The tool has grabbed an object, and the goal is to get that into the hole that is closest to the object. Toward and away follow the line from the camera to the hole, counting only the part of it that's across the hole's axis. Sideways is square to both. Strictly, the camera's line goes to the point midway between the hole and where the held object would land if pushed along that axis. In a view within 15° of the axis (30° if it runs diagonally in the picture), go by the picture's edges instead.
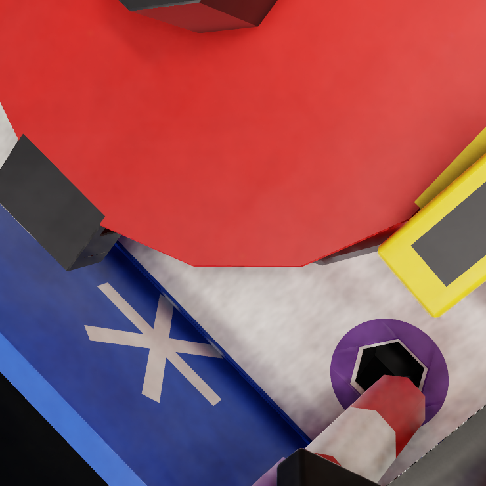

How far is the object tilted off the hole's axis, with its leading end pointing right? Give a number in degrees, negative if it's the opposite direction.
7
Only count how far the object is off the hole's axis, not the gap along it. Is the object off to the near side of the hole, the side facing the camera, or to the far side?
far
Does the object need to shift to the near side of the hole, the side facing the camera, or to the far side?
near
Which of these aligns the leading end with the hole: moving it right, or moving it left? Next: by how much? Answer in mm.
6.5 mm left
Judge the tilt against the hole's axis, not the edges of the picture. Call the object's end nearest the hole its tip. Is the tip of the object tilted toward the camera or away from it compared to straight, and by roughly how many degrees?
Toward the camera, 4°
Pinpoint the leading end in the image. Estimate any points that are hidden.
[407, 392]
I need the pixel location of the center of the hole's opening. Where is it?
[387, 377]
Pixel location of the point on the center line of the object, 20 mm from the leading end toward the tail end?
[381, 420]
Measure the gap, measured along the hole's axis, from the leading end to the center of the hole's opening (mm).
1.2
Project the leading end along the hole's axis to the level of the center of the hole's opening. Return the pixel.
[407, 390]
